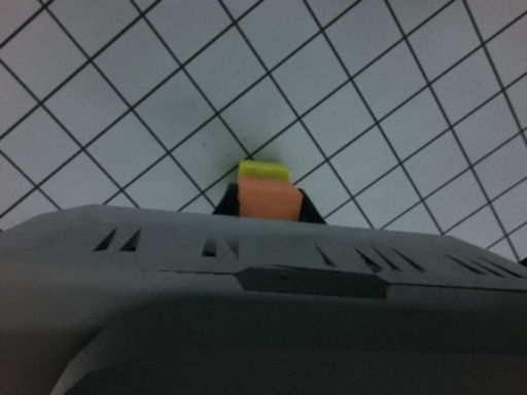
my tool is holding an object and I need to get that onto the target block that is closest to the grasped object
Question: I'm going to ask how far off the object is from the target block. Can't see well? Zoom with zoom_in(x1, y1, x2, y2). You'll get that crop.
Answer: zoom_in(170, 140, 310, 280)
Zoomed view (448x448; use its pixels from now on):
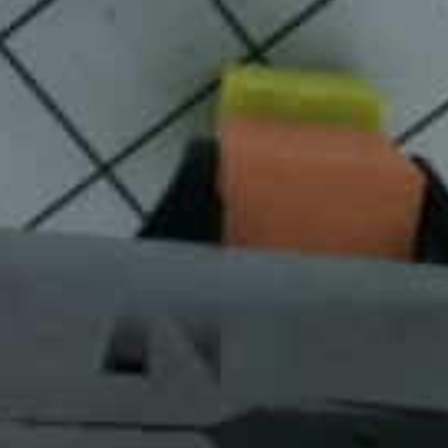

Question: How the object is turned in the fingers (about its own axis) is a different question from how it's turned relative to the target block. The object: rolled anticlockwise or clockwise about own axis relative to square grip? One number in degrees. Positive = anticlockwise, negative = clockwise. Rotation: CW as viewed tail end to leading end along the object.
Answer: 0

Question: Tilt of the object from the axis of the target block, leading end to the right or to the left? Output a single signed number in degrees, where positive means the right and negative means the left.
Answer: -1

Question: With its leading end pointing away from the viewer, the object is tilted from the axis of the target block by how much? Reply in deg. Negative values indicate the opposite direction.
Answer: -1

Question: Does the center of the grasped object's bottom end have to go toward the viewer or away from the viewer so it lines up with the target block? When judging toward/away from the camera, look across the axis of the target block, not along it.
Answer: Toward

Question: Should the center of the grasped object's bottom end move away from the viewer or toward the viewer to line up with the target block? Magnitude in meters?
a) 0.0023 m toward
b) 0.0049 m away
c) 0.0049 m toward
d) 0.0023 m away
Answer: c

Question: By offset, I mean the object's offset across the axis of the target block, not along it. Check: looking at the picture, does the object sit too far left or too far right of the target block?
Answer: Too far left

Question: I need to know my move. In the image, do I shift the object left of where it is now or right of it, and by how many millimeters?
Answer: Right of it, 2.0 mm

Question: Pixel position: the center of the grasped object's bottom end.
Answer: (293, 202)

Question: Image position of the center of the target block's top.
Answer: (295, 174)

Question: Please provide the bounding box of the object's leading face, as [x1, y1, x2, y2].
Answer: [201, 114, 387, 285]

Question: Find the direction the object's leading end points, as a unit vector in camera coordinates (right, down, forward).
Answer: [-0.11, -0.27, 0.96]

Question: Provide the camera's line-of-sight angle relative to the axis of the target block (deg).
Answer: 15 degrees

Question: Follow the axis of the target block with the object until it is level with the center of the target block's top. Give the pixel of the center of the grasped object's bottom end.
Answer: (292, 198)
